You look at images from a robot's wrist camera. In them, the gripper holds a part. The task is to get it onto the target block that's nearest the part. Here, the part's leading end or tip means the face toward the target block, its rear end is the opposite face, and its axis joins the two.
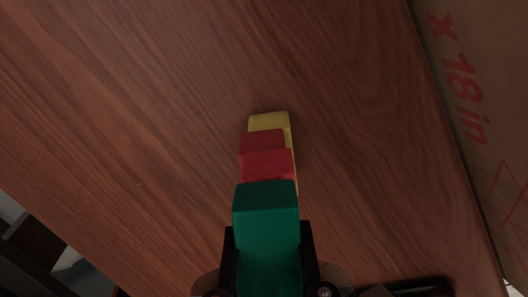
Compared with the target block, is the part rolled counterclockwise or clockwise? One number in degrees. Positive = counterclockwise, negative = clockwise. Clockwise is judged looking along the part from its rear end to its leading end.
-1
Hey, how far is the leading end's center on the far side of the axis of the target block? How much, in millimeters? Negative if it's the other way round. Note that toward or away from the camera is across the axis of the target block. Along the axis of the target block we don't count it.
-2.0
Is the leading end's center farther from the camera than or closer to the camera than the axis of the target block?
closer
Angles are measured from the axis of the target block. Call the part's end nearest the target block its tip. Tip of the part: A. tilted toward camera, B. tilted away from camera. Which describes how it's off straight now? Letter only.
B
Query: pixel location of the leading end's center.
(270, 231)
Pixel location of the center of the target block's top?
(272, 221)
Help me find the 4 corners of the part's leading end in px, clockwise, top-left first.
(236, 182), (293, 178), (300, 275), (248, 279)
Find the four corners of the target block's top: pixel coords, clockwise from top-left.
(238, 180), (296, 174), (302, 256), (253, 260)
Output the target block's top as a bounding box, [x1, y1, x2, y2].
[238, 174, 302, 260]
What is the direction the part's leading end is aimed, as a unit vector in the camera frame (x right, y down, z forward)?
[0.00, -0.34, 0.94]
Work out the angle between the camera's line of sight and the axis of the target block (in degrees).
42
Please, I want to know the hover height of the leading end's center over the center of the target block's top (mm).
10.2
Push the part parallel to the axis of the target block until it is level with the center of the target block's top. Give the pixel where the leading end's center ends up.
(269, 218)
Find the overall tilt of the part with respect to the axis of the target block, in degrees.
10
